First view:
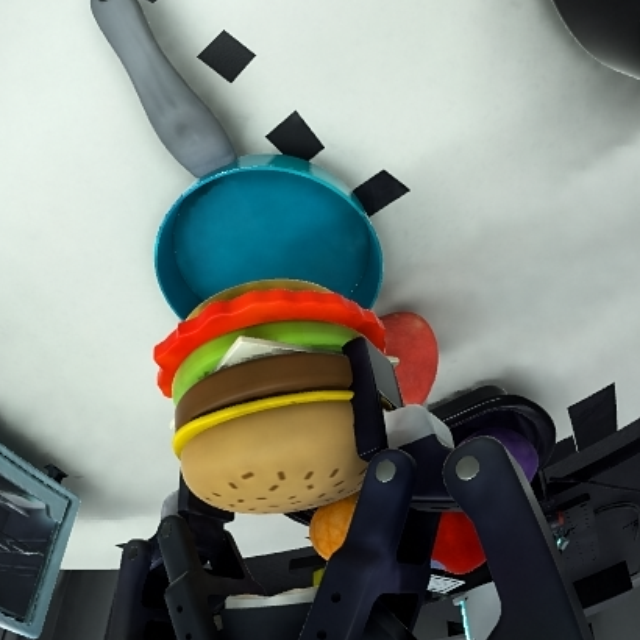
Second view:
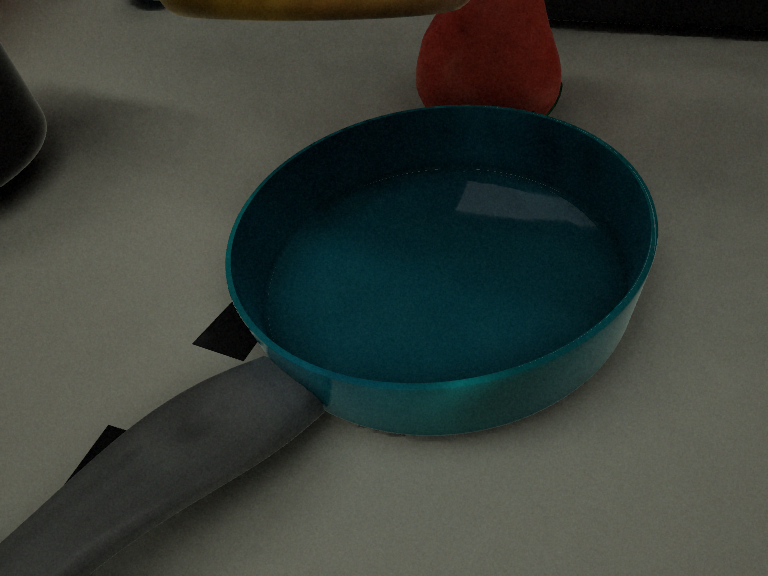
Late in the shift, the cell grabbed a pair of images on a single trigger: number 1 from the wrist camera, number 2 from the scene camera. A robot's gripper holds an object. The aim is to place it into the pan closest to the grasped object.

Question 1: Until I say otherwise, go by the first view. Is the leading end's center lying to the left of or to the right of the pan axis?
Right

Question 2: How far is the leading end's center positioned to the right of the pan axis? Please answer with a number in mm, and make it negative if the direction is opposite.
3

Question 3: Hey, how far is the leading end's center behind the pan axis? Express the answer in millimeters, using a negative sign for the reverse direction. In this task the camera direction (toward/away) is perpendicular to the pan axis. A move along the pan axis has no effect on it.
-16

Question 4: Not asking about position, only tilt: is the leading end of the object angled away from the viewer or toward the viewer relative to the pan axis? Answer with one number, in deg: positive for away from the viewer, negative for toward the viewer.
-12

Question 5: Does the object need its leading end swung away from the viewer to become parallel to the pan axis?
Yes

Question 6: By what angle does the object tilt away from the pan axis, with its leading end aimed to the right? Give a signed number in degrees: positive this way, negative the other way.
-14

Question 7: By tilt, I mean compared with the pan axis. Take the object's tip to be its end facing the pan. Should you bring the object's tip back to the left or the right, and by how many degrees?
The right, 14°
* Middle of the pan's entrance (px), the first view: (266, 276)
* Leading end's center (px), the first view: (265, 329)
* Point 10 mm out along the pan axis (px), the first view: (264, 288)
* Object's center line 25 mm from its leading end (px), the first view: (276, 390)
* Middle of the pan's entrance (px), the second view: (428, 212)
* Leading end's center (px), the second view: (321, 12)
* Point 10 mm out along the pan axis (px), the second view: (425, 182)
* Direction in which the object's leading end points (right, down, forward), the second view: [0.01, 0.87, 0.50]
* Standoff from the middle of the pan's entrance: 56 mm
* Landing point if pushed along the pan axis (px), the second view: (369, 223)
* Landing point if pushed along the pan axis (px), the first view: (275, 249)

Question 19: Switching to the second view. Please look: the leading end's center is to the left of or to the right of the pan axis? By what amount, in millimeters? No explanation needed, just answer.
Left, 17 mm

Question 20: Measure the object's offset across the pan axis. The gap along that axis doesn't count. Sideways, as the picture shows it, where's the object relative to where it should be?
Too far left
